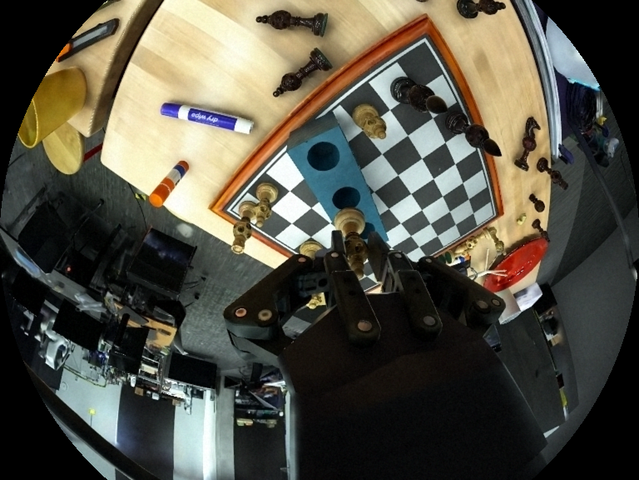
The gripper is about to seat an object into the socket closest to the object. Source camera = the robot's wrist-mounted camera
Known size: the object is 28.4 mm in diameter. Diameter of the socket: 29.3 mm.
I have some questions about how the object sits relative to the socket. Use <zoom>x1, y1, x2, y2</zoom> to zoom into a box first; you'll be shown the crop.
<zoom>260, 140, 420, 300</zoom>
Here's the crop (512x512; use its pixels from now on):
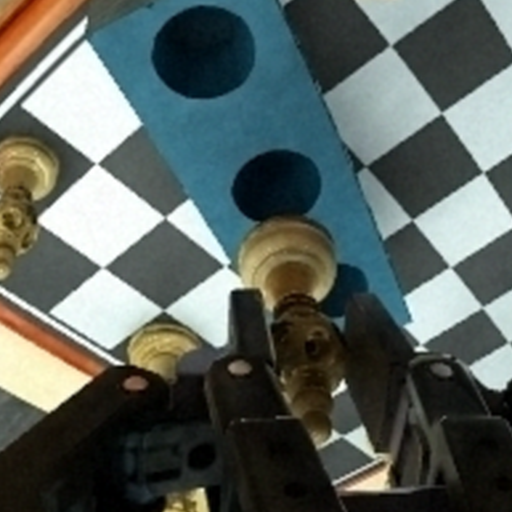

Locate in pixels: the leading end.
(286,256)

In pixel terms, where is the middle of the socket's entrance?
(277,188)

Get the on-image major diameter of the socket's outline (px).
91

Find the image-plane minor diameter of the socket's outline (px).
73

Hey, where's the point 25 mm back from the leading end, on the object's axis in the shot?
(297,311)

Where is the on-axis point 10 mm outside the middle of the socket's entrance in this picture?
(281,207)

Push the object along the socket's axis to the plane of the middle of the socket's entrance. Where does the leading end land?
(270,183)

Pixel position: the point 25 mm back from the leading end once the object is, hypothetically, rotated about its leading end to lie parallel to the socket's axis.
(300,320)

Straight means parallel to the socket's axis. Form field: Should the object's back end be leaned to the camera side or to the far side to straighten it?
The back end should be leaned 8° to the far side.
